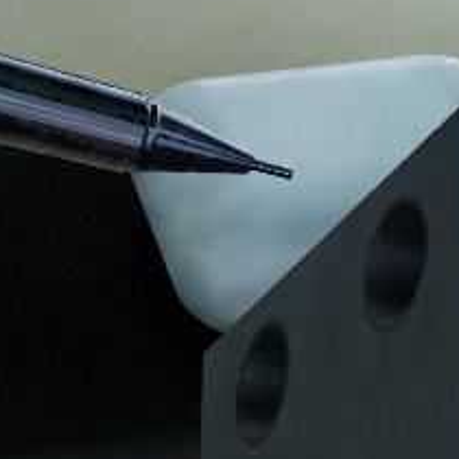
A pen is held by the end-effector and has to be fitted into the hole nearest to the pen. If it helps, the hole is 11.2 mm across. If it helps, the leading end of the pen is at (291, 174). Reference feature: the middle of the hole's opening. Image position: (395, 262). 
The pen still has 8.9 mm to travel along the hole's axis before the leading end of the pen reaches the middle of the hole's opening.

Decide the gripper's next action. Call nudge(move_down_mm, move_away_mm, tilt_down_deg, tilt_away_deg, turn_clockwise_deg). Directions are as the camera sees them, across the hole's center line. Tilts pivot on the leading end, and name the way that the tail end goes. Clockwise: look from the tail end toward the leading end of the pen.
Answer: nudge(5.7, -6.9, 1, 1, 0)

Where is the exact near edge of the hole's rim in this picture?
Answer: (422, 269)

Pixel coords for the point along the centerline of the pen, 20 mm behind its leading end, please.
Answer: (83, 120)

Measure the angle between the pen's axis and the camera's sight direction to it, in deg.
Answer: 67°

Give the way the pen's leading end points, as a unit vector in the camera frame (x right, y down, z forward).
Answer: [0.83, 0.27, 0.48]

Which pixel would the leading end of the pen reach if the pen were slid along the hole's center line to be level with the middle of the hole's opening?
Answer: (378, 194)

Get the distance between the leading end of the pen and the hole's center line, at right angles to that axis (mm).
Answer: 9 mm
